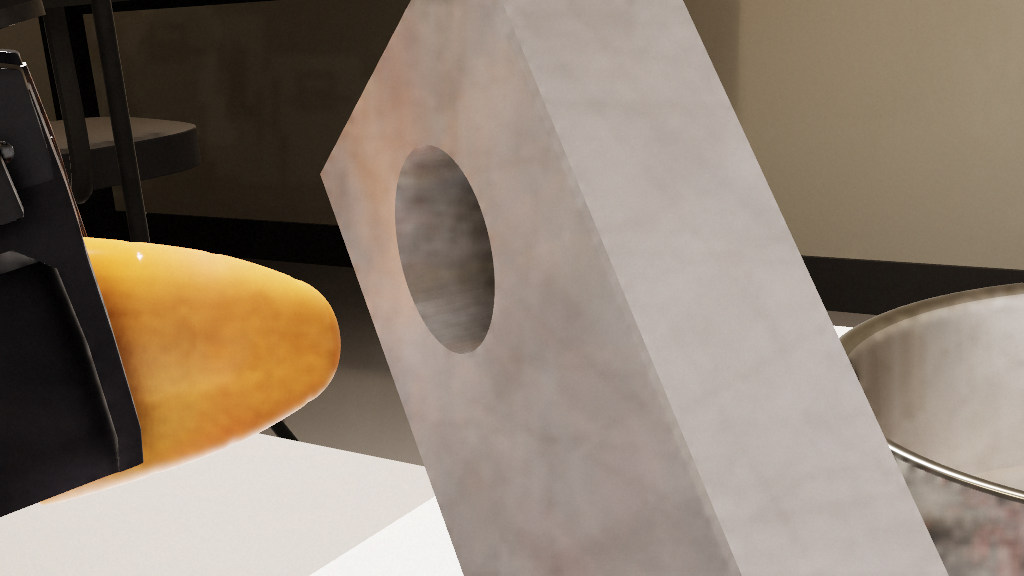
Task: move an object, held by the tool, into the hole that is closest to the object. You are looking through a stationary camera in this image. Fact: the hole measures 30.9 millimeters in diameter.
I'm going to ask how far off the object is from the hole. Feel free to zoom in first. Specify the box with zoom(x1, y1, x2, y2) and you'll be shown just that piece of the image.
zoom(60, 10, 560, 510)
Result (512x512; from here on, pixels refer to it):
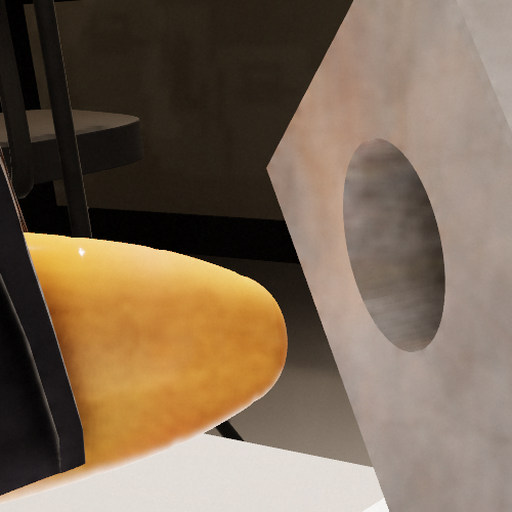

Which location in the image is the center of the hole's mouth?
[390, 246]

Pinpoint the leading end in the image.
[285, 334]

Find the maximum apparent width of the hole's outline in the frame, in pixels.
218 px

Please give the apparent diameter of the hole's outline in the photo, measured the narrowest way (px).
93 px

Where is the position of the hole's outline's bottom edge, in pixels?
[414, 352]

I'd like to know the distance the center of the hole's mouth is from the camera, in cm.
18.3 cm

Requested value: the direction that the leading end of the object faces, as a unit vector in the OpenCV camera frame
[0.94, -0.09, 0.33]

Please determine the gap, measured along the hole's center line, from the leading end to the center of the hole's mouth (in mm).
14.9 mm

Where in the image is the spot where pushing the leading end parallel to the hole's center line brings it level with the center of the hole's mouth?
[377, 312]

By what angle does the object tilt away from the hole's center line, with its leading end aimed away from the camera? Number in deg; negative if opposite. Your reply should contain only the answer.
-9

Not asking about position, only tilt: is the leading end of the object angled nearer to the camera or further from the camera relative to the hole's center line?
nearer

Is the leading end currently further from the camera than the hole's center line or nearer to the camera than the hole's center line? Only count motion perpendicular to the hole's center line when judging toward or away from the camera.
further

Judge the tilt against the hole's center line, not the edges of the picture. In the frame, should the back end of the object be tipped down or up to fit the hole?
down

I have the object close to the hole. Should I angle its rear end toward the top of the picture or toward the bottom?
Bottom
